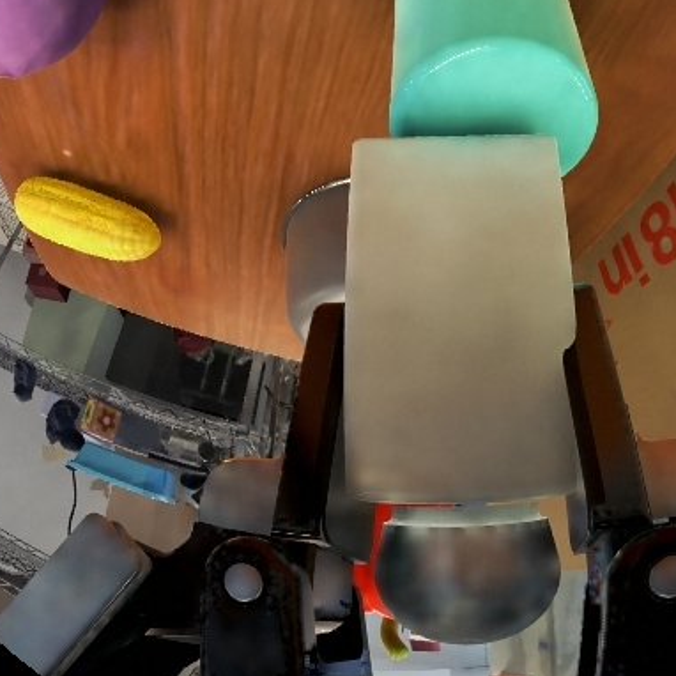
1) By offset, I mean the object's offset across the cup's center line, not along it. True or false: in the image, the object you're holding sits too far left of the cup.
True
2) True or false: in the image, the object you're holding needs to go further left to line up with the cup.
False
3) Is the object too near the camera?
No
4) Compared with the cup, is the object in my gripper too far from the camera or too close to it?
It's too far from the camera.
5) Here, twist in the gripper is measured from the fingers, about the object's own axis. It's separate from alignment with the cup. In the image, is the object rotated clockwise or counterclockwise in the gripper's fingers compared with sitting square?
clockwise
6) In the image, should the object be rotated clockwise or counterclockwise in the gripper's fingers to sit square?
counterclockwise
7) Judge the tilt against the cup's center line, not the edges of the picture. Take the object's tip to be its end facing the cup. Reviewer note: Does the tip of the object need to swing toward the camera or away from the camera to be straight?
The tip needs to swing 4° away from the camera.
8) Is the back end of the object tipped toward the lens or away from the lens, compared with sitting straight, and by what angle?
Away from the lens, 4°
